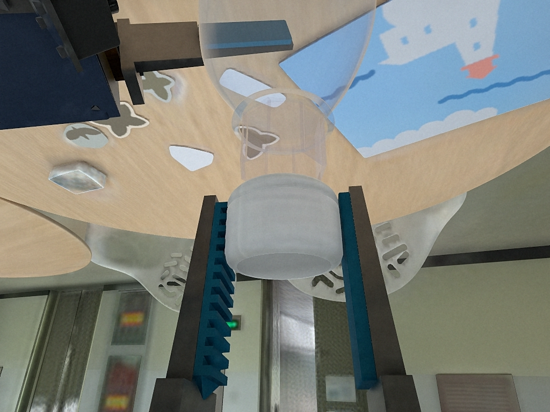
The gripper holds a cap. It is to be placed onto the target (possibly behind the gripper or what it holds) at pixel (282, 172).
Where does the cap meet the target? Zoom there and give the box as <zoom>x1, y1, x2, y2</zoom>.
<zoom>170, 90, 390, 310</zoom>
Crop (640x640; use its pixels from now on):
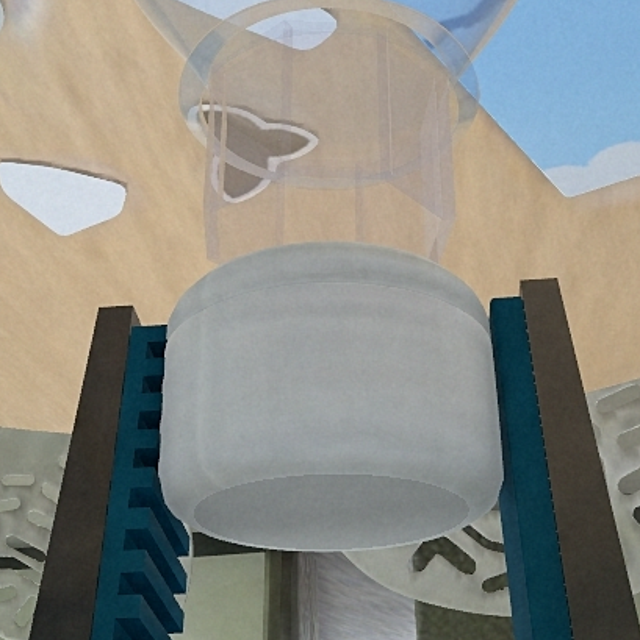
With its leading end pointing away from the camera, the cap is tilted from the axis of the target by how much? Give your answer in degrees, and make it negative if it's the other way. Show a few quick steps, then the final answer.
If it were straight, the cap would be seen about 64° from end-on
It's seen about 63° from end-on
Its back end leans 64 - 63 = 1° towards the camera, so its leading end points away from the camera
Final answer: +1
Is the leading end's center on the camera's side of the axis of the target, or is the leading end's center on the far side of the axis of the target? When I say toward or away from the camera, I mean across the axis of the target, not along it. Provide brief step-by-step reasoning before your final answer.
Leading end at (327, 312), target at (326, 238)
Gap along the axis ≈ 7.8 mm
Pushed straight on, it lands at (327, 248)
Its miss has a component of 9.3 px away from the camera
Scale that way ≈ 4.74 px/mm
Offset = 9.3 / 4.74 = 2.0 mm
Final answer: Far side
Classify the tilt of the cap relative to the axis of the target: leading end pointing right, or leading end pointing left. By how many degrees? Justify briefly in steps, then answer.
Leading end at (327, 312)
20 mm back along its center line: (330, 498)
If it were straight, that would be at (326, 499)
The difference has a component of 3.9 px right
At about 10.44 px/mm, that's 3.9 / 10.44 = 0.4 mm
Its back end leans asin(0.4 / 20) = 1° that way, so its leading end points left
Final answer: Left, 1°
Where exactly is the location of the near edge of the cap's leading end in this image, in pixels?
(327, 232)
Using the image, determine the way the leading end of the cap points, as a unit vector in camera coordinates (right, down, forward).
[-0.01, -0.90, 0.43]
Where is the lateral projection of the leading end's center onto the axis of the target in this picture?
(326, 304)
